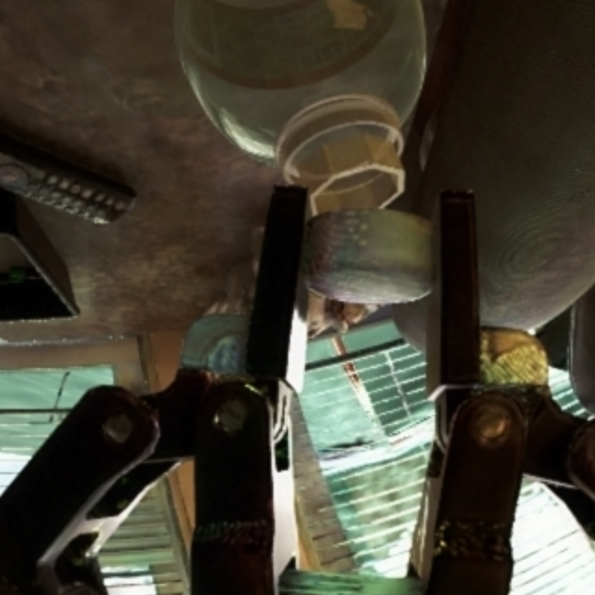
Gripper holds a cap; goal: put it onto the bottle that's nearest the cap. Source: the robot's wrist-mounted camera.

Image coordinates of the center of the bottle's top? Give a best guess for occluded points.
(357, 195)
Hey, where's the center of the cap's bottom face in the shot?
(370, 235)
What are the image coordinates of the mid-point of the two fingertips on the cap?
(371, 207)
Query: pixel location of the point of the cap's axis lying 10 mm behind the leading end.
(368, 283)
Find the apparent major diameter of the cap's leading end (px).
139
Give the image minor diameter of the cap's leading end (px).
51
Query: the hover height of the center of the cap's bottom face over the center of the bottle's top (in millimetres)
9.0
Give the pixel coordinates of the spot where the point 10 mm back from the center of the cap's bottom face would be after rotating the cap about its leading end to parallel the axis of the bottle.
(386, 280)
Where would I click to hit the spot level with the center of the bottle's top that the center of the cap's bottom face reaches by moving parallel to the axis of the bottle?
(357, 197)
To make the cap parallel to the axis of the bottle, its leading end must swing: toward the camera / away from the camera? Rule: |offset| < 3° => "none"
none
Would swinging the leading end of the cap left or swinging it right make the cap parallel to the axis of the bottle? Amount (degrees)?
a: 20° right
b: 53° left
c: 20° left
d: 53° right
c
